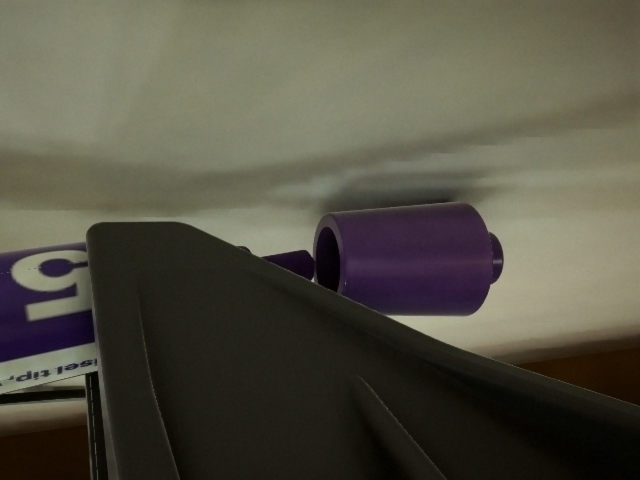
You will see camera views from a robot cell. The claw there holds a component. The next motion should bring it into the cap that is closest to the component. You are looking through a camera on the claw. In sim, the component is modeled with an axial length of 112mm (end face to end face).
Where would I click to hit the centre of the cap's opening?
(327, 263)

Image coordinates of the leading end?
(316, 263)

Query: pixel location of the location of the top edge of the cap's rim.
(325, 226)

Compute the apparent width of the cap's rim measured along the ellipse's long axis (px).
75 px

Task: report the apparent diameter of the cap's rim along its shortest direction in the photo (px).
25 px

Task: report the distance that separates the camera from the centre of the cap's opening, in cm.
9.4 cm

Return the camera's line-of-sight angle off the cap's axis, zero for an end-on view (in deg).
71°

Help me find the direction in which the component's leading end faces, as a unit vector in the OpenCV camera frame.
[0.84, -0.14, 0.52]

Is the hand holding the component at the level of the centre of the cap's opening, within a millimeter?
Yes

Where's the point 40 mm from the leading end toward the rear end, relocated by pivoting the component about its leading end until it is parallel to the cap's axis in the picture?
(33, 274)

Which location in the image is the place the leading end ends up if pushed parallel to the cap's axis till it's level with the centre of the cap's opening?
(320, 263)

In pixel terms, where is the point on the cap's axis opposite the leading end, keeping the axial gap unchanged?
(323, 264)

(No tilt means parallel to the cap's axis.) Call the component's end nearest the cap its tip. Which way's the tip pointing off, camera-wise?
Away from the camera.

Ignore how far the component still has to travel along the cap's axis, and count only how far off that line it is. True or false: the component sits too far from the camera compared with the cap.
True

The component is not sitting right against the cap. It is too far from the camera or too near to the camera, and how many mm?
Too far from the camera, by 3 mm.

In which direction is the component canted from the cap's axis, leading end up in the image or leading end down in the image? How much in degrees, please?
Up, 7°

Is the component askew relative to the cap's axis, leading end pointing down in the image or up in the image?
Up
